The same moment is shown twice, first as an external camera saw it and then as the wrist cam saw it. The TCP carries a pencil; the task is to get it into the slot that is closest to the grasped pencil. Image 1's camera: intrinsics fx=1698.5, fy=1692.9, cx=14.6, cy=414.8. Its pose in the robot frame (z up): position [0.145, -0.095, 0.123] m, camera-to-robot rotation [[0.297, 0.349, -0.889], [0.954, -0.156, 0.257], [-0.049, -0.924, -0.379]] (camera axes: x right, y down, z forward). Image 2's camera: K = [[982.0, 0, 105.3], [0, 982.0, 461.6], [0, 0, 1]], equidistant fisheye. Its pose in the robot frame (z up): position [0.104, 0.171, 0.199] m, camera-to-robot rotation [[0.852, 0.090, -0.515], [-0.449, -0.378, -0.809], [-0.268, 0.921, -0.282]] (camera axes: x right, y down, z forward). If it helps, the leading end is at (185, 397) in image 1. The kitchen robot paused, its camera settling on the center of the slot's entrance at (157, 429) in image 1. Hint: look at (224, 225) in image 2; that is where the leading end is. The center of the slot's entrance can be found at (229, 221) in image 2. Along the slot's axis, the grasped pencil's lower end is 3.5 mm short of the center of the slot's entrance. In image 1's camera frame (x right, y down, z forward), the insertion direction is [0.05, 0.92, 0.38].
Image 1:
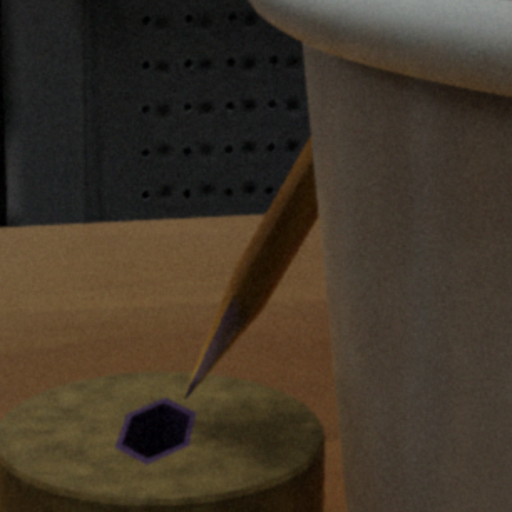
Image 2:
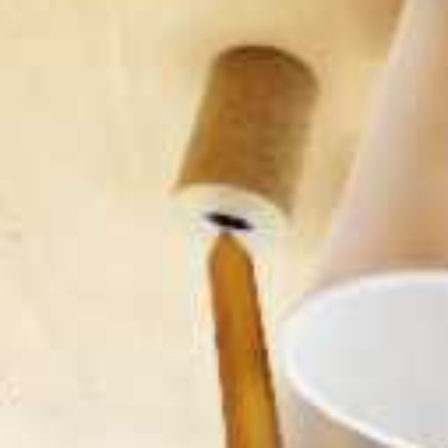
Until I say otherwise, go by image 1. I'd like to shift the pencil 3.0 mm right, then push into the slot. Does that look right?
No. That move goes the wrong way. Tilt the pencil's tail end 25° left and 17° away from the camera, pivoting on its leading end. Move the pencil 3.0 mm left. Then push it straight in.
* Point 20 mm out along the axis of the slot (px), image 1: (153, 248)
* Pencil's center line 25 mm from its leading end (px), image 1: (293, 212)
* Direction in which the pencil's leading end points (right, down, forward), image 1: [-0.35, 0.71, 0.62]
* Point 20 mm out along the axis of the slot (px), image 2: (213, 282)
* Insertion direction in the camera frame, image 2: [0.27, -0.92, 0.28]
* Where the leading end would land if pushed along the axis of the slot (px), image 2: (227, 215)
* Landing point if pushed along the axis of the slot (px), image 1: (185, 427)
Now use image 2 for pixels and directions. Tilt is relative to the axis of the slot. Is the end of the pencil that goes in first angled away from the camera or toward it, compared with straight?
away
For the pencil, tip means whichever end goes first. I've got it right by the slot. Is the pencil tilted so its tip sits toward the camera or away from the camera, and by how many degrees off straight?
Tip away from the camera, 27°
